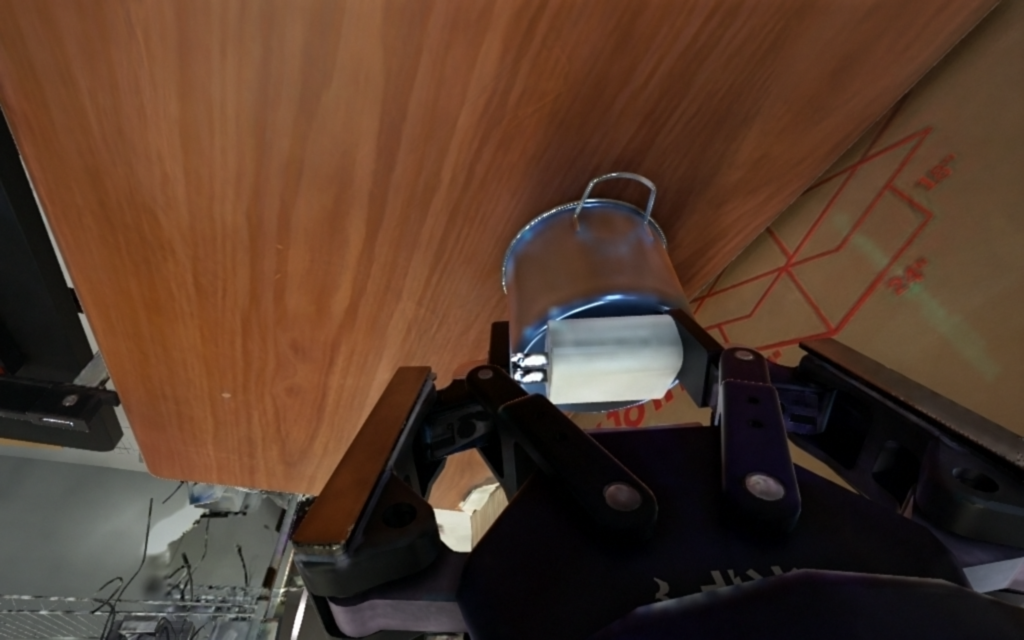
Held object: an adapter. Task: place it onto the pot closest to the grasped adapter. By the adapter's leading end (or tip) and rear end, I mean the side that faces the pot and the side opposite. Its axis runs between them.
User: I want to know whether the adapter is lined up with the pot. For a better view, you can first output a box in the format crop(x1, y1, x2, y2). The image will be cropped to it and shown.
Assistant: crop(340, 10, 820, 490)
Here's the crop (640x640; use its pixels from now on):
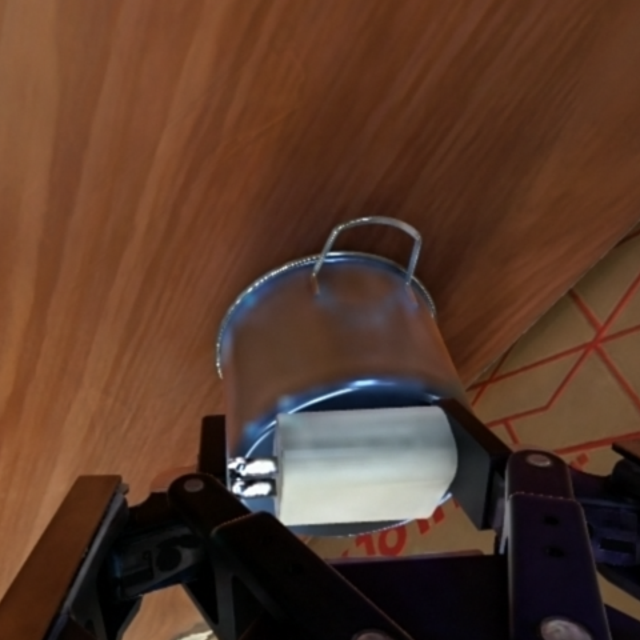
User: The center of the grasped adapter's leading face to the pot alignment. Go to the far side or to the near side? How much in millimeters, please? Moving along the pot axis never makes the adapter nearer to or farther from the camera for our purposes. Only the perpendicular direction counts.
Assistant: 27 mm to the far side
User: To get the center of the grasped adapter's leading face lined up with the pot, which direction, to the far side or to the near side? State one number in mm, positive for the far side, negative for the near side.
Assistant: 27
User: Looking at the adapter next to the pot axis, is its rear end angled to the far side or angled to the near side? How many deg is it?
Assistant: 6° to the far side
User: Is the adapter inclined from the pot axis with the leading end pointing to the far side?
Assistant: no
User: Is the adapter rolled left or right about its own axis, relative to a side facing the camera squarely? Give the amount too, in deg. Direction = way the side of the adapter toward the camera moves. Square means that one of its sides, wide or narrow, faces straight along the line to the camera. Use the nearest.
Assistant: 15° right
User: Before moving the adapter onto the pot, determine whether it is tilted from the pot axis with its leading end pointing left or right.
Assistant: right
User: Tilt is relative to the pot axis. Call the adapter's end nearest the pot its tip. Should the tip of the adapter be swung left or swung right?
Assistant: It should be swung left.
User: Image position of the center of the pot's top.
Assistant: (356, 476)
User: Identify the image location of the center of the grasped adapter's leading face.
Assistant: (348, 436)
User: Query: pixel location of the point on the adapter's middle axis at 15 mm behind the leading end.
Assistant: (357, 477)
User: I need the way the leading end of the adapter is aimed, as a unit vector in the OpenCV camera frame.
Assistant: [-0.04, -0.80, 0.60]
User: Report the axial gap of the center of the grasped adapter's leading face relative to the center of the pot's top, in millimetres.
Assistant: 3
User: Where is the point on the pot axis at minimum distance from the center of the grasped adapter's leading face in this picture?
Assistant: (358, 483)
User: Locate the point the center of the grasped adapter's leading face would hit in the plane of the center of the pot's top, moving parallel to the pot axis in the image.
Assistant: (346, 428)
